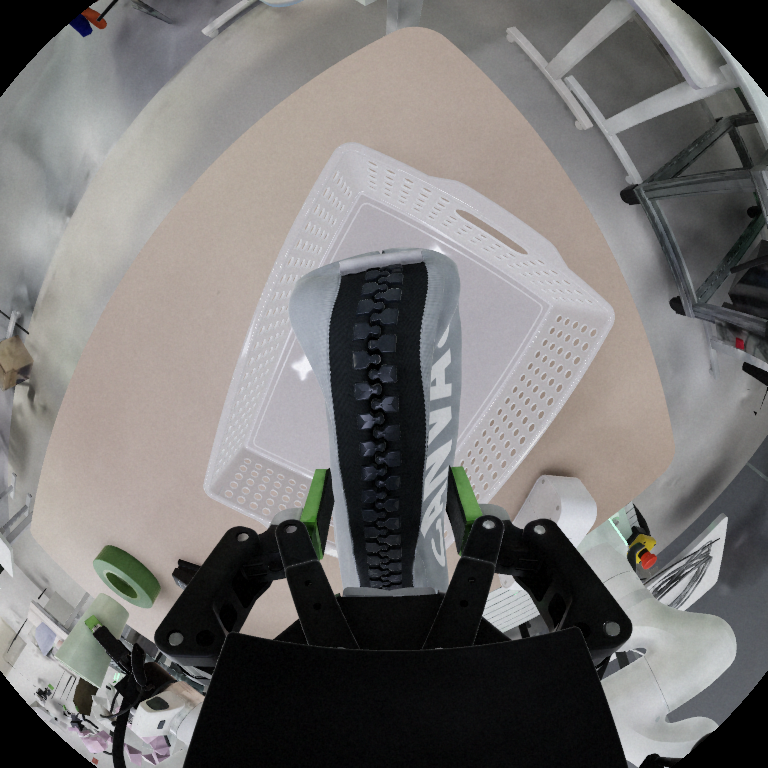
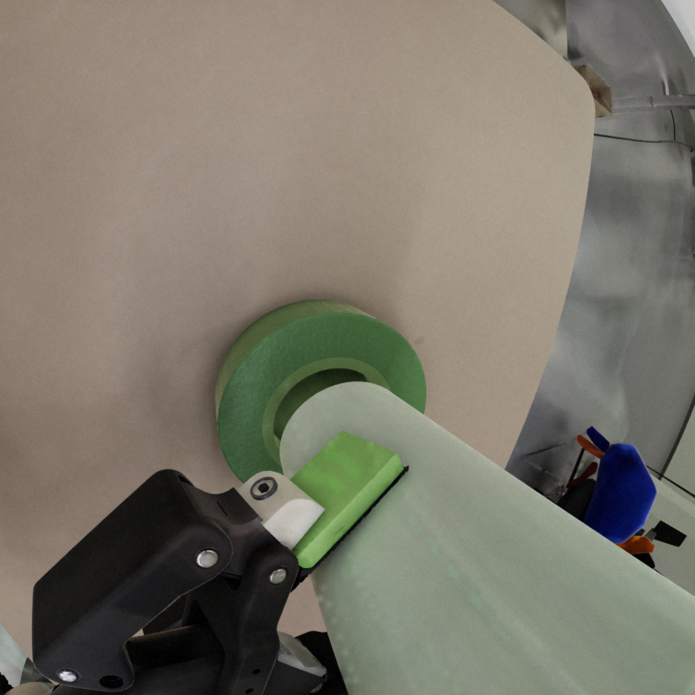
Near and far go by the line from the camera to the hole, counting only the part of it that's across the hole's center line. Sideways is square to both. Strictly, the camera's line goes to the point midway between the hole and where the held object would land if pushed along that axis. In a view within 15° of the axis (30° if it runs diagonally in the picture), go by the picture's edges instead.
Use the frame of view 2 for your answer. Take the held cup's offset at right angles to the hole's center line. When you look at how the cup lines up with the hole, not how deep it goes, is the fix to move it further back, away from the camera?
Yes
